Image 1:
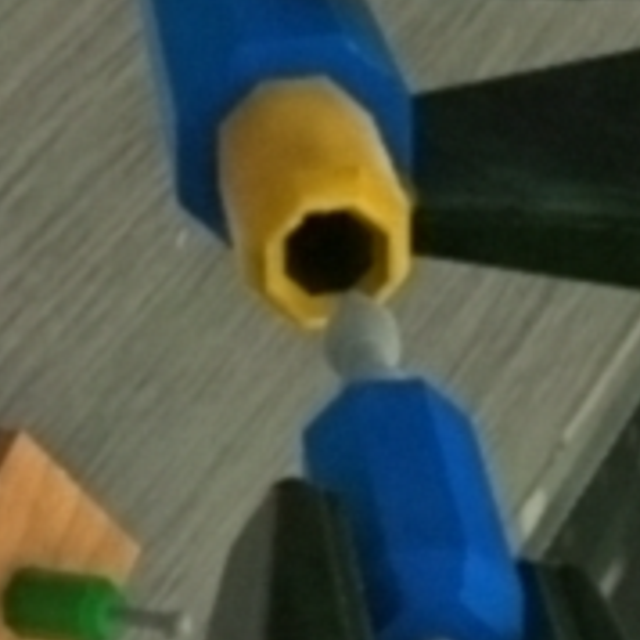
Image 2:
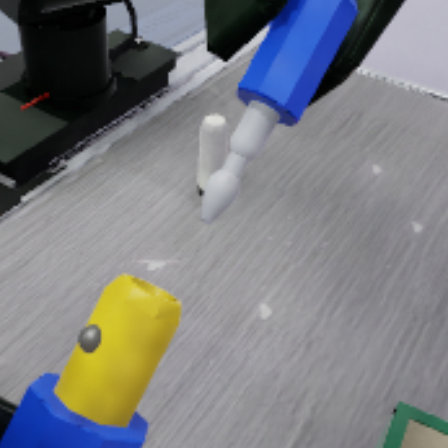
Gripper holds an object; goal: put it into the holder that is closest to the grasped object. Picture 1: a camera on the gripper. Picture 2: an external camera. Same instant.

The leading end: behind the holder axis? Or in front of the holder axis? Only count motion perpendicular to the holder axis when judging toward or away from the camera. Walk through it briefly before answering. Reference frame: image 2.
Image 2: leading end at (204, 222), holder at (151, 289)
Image 1: leading end at (351, 302), holder at (331, 261)
Let g be the gap along the axis, d the offset away from image 2's camera, and s the offset to the right in image 2
s ≈ 2.2 mm
In image 2 it looks 11.1 mm out along the axis: 0.99 g + 0.1 d = 11.1
In image 1 it looks 0.6 mm across the axis (right is positive): -0.83 d - 0.56 s = 0.6
Solving: g = 11.4 mm, d = -2.2 mm
So: In front
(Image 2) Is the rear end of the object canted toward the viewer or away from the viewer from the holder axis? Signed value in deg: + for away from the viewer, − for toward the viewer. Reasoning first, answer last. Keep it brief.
Leading end at (204, 222)
30 mm back along its center line: (313, 21)
If it were straight, that would be at (309, 18)
The difference has a component of 0.5 px away from the viewer
At about 3.27 px/mm, that's 0.5 / 3.27 = 0.2 mm
Its rear end leans asin(0.2 / 30) = 0° that way
So: 0
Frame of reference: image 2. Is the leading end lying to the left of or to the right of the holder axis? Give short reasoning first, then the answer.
Leading end at (204, 222), holder at (151, 289)
Gap along the axis ≈ 11.4 mm
Pushed straight in, it lands at (165, 298)
Its miss has a component of 16.3 px to the right
Scale that way ≈ 7.45 px/mm
Offset = 16.3 / 7.45 = 2.2 mm
So: Right
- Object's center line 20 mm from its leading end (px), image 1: (393, 484)
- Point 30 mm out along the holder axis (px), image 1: (398, 524)
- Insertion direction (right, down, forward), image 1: [-0.15, -0.25, 0.96]
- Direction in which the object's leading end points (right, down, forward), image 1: [-0.13, -0.24, 0.96]
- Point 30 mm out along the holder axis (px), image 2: (252, 92)
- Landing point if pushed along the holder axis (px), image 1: (329, 217)
